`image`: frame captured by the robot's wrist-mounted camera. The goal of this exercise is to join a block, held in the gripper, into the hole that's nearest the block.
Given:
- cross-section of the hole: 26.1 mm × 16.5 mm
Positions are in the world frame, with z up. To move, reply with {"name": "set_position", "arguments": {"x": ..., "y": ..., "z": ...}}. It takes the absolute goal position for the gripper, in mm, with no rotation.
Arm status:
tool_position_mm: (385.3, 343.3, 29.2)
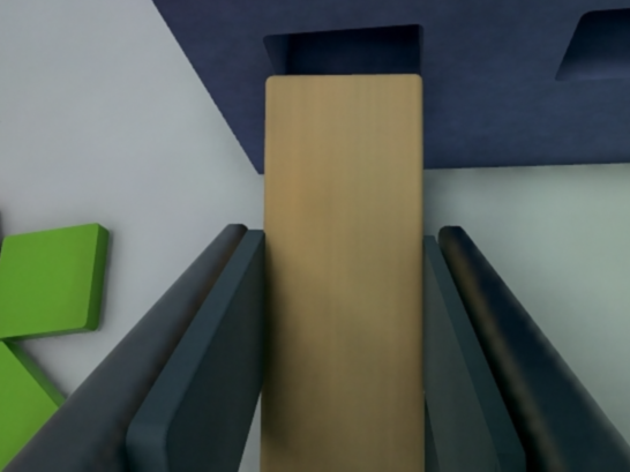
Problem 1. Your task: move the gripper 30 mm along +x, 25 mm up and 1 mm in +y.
{"name": "set_position", "arguments": {"x": 415.3, "y": 344.3, "z": 54.2}}
